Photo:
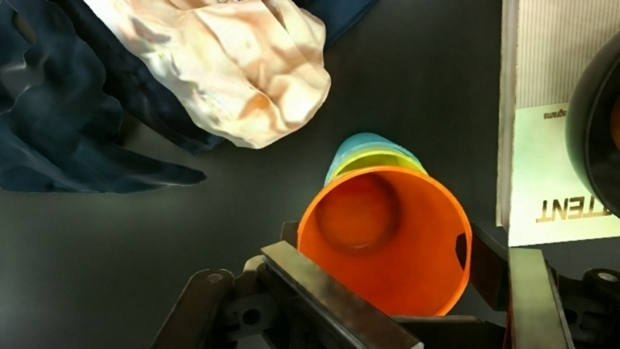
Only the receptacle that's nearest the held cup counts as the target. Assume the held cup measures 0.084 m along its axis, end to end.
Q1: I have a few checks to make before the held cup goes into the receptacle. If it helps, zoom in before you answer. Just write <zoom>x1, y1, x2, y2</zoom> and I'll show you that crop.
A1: <zoom>210, 40, 480, 310</zoom>
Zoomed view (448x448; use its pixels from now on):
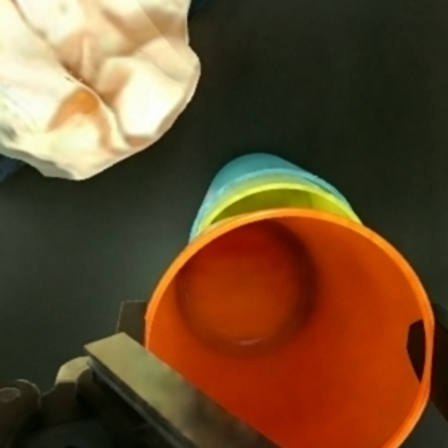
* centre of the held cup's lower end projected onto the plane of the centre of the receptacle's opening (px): (242, 273)
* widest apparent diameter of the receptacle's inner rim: 177 px
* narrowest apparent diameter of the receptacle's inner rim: 159 px
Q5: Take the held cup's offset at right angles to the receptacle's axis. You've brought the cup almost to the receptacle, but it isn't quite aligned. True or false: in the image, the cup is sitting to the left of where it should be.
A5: True
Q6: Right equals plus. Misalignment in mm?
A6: -15 mm
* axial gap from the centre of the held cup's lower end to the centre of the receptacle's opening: 11 mm
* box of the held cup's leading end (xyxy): [180, 220, 308, 346]
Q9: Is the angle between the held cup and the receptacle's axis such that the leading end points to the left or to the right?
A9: left
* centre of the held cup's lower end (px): (244, 284)
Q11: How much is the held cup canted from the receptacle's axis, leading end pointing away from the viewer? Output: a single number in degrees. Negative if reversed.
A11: 11
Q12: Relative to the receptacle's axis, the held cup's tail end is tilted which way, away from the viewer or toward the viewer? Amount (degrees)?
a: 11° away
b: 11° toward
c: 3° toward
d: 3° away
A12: b
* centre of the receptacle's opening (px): (279, 272)
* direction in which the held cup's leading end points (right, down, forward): [0.00, -0.12, 0.99]
